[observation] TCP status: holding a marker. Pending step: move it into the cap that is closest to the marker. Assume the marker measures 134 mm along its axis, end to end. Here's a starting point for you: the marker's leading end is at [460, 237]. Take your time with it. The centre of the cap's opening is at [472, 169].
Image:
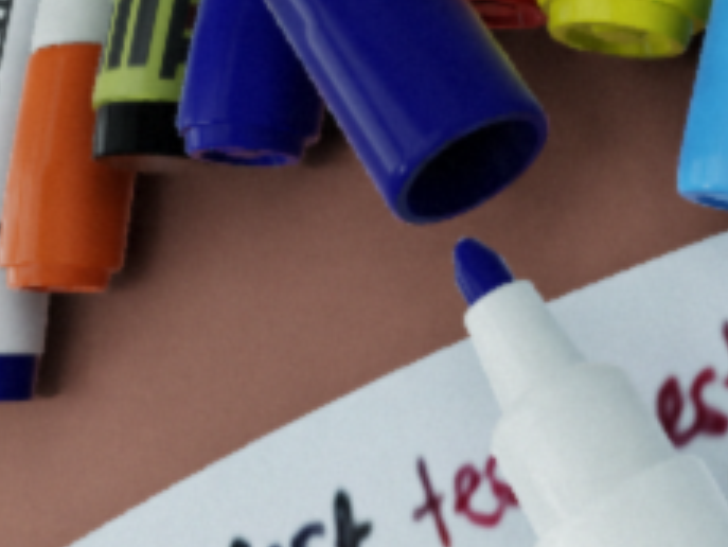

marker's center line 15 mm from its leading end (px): [543, 382]
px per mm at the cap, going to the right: 11.2
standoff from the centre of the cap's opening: 9 mm
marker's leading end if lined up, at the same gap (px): [521, 244]
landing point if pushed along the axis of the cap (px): [410, 158]
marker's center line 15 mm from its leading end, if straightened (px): [549, 376]

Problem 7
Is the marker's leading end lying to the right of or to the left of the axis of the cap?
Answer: left

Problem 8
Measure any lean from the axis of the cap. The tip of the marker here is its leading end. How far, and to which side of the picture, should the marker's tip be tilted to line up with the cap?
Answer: 2° to the left

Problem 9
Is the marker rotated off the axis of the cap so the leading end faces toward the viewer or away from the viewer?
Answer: toward

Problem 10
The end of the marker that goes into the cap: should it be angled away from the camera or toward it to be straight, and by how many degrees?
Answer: Away from the camera, 3°

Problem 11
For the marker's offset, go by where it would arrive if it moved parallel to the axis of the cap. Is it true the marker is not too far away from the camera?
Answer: Yes

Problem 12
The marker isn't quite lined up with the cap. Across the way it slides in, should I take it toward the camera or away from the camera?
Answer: away
